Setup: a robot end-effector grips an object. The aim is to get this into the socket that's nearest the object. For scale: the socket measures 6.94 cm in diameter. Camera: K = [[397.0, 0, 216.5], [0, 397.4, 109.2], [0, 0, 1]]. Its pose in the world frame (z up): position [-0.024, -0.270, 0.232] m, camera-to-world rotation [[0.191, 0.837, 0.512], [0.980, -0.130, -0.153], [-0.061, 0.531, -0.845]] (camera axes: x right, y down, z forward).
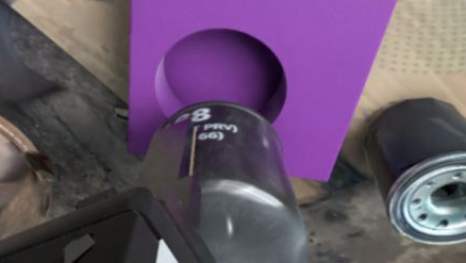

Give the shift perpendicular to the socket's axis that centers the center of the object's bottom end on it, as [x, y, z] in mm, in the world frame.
[-26.0, 5.7, 0.0]
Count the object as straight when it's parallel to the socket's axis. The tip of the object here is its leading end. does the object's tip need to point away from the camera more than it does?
no
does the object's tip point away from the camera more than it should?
yes
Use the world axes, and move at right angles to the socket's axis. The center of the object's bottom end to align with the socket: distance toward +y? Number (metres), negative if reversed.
0.0057
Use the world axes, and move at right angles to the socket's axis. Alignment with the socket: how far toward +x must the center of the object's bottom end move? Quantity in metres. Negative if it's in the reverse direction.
-0.0260
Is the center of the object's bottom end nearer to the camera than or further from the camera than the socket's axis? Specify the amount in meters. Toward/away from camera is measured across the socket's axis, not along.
0.0265 m further
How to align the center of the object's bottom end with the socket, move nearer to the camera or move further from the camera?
Nearer
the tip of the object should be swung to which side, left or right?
right
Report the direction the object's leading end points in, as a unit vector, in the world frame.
[0.12, -0.10, -0.99]
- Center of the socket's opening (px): (220, 91)
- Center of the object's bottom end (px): (216, 159)
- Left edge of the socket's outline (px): (155, 84)
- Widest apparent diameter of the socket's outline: 132 px
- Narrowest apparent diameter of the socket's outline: 115 px
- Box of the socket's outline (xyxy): [155, 28, 286, 143]
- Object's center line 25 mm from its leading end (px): (216, 188)
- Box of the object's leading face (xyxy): [151, 99, 281, 212]
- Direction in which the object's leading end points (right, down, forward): [-0.01, -0.41, 0.91]
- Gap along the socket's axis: 0.0242 m
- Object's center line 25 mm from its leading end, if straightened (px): (212, 194)
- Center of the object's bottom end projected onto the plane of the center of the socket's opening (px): (219, 132)
